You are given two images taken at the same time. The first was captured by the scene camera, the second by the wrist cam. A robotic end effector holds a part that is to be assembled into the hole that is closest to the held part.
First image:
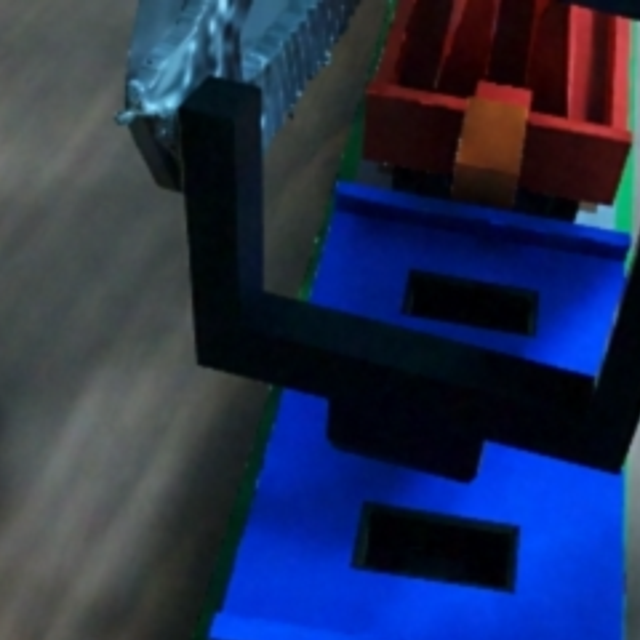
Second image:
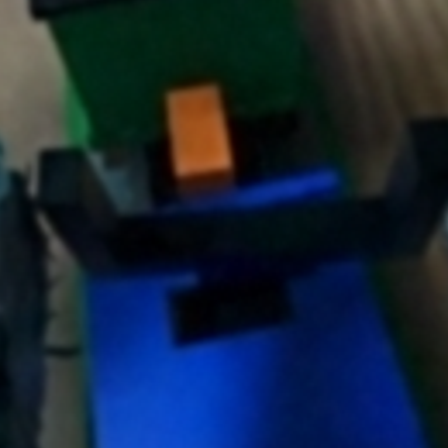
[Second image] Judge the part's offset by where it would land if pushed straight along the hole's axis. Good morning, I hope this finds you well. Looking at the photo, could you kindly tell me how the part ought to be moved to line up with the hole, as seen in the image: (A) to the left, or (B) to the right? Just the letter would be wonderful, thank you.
A
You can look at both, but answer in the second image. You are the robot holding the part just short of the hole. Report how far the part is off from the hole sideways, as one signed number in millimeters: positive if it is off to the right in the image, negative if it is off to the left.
+6.4 mm
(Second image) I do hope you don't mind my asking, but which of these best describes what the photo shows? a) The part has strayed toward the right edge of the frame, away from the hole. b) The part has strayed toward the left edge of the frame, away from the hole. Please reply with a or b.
a
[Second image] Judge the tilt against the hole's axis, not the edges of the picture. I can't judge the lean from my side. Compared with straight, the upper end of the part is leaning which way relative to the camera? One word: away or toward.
toward
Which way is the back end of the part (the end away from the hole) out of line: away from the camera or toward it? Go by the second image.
Toward it
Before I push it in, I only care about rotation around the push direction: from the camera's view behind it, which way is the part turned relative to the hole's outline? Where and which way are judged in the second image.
Clockwise
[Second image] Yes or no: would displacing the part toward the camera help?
No
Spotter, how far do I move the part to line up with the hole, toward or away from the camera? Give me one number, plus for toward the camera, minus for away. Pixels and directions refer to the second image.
-1.1 mm
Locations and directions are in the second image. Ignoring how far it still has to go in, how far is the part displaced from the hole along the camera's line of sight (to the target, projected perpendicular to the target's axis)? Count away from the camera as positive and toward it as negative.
-1.1 mm
